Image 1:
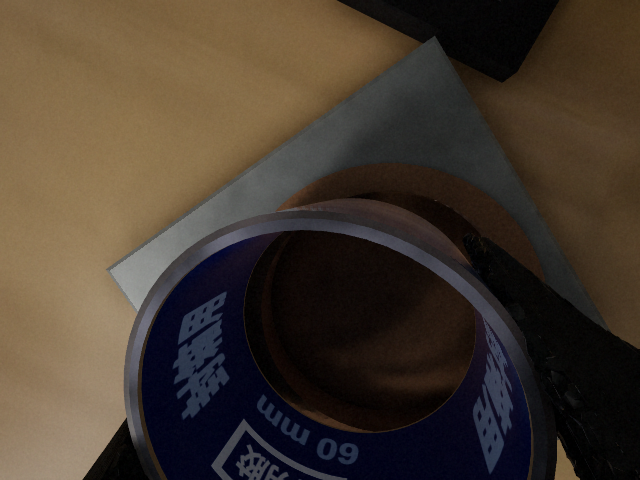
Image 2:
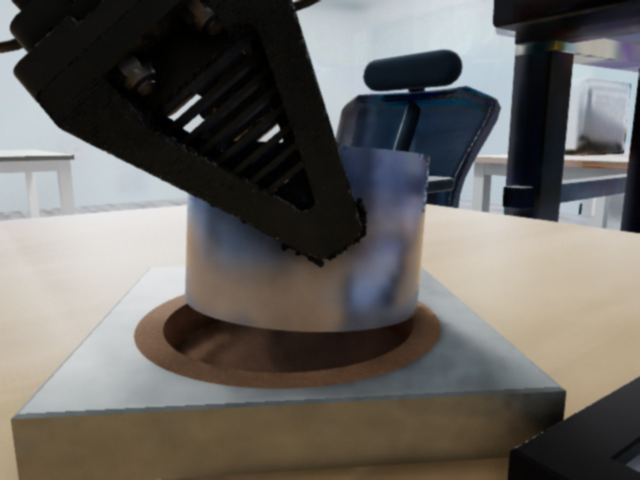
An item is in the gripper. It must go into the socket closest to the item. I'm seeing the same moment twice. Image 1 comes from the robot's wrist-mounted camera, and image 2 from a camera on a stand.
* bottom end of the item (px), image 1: (351, 325)
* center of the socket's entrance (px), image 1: (384, 319)
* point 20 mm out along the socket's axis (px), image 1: (386, 345)
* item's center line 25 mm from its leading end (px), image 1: (337, 360)
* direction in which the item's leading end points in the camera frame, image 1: [0.23, -0.15, 0.96]
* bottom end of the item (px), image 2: (302, 297)
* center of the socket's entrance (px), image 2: (290, 317)
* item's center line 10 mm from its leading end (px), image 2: (303, 270)
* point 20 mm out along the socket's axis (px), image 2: (289, 261)
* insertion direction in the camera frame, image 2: [0.00, 0.98, 0.20]
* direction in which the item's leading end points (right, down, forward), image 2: [-0.06, 0.99, 0.12]
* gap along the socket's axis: 4.1 mm
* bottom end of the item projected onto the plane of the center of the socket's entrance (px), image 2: (302, 307)
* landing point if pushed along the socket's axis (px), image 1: (352, 320)
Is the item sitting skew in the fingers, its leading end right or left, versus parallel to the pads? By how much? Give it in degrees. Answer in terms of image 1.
1 deg left
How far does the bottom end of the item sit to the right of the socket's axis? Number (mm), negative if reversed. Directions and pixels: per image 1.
-10.7
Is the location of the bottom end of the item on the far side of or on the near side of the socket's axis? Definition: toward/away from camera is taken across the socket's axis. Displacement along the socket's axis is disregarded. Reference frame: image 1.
far side
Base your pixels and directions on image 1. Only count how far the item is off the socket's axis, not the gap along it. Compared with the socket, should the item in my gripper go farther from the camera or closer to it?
It should go closer to the camera.
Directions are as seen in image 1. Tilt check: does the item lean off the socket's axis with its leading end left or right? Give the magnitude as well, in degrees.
5 deg right
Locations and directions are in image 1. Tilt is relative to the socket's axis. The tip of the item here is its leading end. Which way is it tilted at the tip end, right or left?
right
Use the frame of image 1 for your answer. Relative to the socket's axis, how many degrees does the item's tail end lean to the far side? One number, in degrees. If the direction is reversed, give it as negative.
-1
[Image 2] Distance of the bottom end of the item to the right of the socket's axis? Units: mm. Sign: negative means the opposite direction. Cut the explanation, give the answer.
4.5
